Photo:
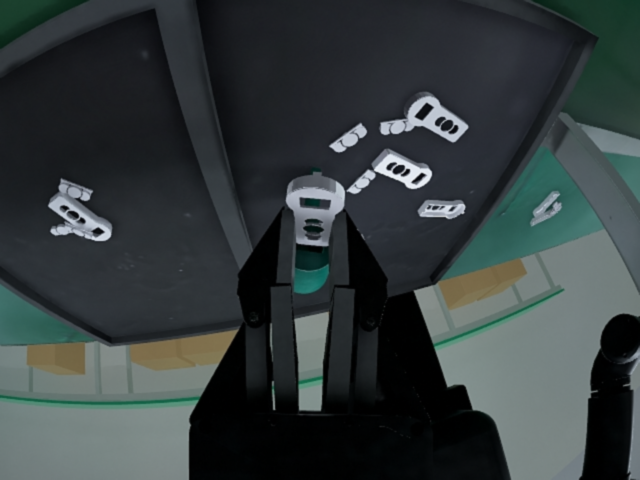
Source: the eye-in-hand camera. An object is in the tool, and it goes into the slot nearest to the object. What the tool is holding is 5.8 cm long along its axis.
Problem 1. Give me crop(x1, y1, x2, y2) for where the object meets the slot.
crop(250, 130, 400, 280)
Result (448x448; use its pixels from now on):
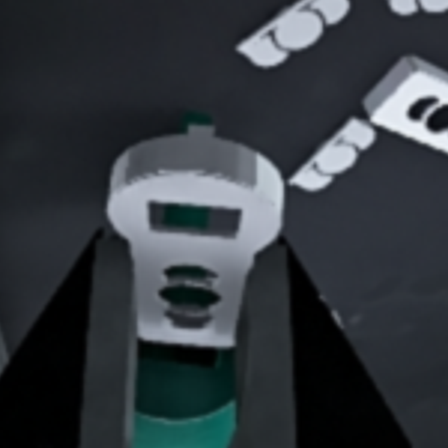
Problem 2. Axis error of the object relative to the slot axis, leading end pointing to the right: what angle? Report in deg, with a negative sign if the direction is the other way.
+4
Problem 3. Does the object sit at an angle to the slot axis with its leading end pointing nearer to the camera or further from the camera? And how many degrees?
10 degrees further
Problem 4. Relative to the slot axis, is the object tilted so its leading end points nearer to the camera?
No
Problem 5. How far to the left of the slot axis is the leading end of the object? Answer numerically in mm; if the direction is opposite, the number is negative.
-2.4
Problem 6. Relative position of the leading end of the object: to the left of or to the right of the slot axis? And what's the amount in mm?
2.4 mm right
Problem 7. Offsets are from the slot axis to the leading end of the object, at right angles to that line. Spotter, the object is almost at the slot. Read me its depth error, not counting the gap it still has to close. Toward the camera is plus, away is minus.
-2.0 mm
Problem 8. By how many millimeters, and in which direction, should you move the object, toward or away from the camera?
2.0 mm toward the camera
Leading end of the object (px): [188, 325]
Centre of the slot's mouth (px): [171, 342]
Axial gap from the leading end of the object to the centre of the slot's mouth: 4.0 mm
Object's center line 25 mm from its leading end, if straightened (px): [206, 243]
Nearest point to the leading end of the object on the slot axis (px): [174, 331]
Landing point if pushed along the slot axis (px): [186, 336]
